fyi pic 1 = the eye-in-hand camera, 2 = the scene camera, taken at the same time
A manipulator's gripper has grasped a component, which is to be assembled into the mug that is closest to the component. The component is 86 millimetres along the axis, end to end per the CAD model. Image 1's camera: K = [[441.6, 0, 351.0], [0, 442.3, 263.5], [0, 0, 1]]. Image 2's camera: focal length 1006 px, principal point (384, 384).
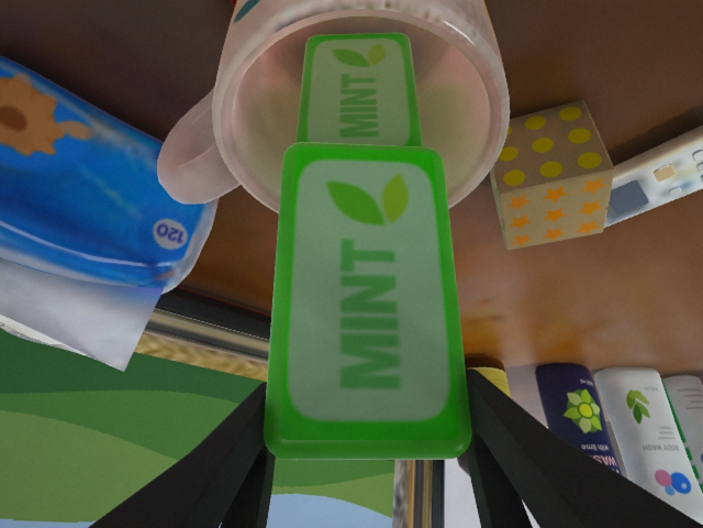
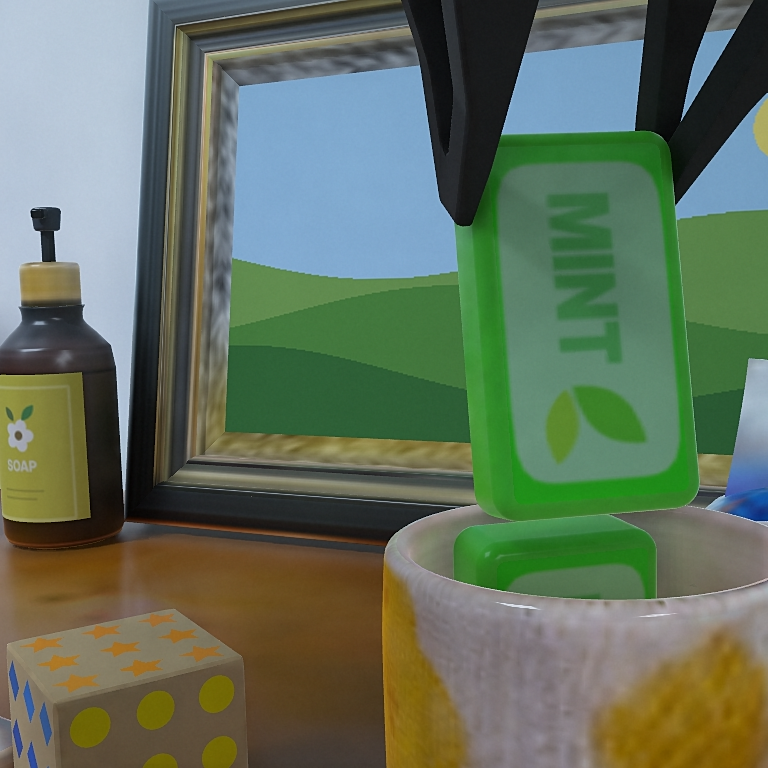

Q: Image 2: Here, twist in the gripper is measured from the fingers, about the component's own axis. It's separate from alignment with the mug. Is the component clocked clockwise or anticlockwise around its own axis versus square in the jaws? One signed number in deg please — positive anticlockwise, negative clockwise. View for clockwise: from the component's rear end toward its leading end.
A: -5.9

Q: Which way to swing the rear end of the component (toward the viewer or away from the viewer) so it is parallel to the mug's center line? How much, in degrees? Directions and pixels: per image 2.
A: 8.7° toward

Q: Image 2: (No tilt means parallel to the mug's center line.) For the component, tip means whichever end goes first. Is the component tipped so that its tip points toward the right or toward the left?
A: Its tip points toward the right.

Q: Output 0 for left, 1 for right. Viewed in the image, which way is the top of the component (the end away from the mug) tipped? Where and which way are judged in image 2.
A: 0

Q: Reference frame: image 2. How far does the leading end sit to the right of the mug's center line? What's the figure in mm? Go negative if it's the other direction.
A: -0.4
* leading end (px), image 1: (361, 162)
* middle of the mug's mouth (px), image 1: (360, 148)
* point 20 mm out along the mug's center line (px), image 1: (360, 195)
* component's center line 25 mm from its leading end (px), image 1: (362, 233)
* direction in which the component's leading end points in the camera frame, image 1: [0.00, -0.92, 0.40]
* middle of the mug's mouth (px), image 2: (588, 539)
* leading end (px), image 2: (586, 513)
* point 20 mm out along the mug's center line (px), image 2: (588, 453)
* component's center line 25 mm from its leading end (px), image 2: (577, 403)
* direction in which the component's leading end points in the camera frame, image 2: [0.07, 1.00, -0.06]
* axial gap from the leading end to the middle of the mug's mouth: 6.3 mm
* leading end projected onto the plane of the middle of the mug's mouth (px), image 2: (586, 539)
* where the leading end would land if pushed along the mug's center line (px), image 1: (361, 149)

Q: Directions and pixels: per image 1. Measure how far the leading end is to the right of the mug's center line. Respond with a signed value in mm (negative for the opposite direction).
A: +0.4
